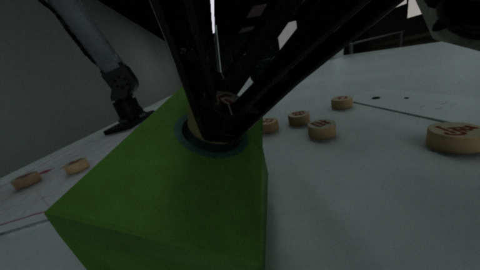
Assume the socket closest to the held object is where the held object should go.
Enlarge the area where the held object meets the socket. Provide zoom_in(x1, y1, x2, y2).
zoom_in(160, 60, 280, 180)
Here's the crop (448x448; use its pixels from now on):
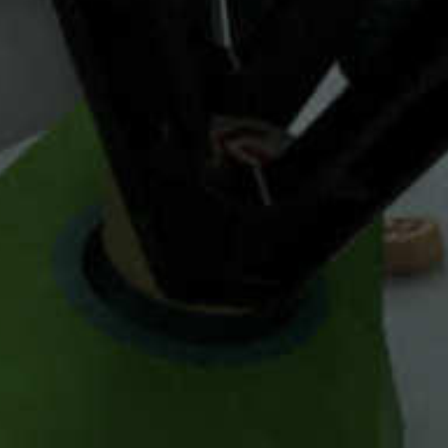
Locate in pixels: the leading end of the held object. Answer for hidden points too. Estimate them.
(210, 249)
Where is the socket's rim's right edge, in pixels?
(305, 291)
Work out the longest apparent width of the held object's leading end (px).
209
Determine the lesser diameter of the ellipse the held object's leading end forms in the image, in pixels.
122
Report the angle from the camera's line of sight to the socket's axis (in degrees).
54
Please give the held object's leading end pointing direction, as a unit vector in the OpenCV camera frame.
[-0.20, 0.77, 0.60]
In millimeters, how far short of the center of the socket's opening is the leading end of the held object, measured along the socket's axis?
3 mm
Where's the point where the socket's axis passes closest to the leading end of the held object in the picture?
(202, 248)
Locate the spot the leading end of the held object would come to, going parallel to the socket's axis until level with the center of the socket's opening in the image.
(205, 267)
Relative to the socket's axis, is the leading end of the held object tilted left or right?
right
